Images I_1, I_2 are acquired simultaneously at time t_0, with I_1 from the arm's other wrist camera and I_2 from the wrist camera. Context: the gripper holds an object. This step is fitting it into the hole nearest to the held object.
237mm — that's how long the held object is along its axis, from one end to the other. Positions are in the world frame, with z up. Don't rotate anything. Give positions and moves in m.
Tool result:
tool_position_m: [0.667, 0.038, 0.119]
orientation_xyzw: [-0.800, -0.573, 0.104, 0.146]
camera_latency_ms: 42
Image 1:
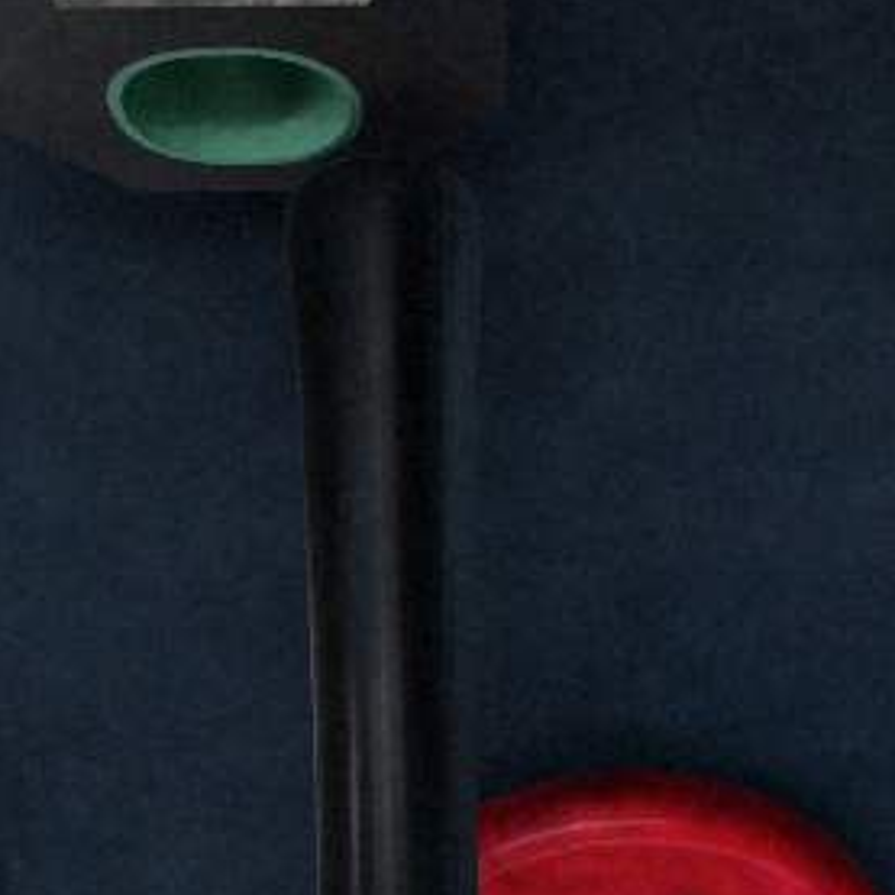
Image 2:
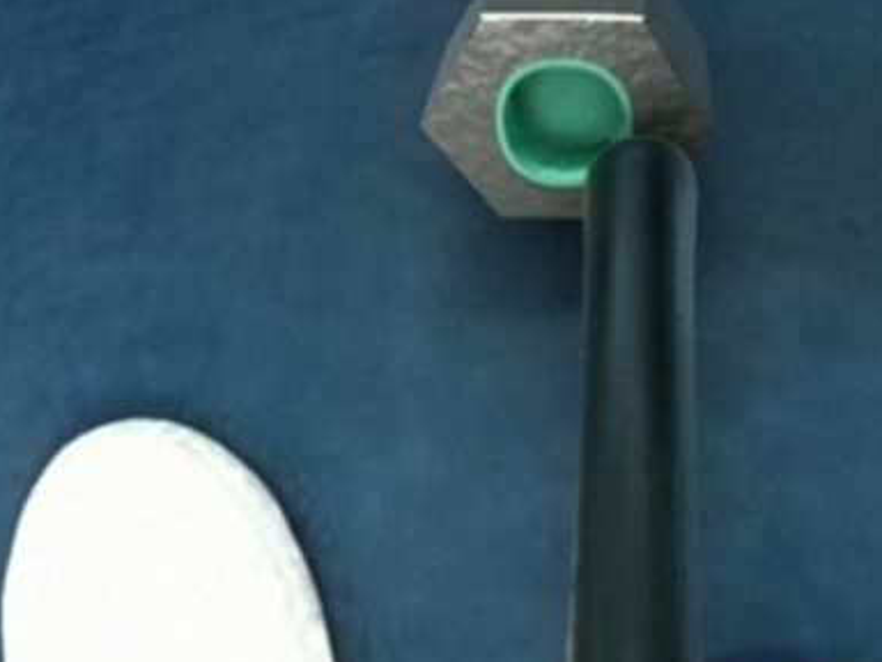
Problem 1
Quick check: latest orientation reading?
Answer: [-0.800, -0.573, 0.104, 0.146]
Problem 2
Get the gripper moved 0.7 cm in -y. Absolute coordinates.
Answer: [0.667, 0.031, 0.119]
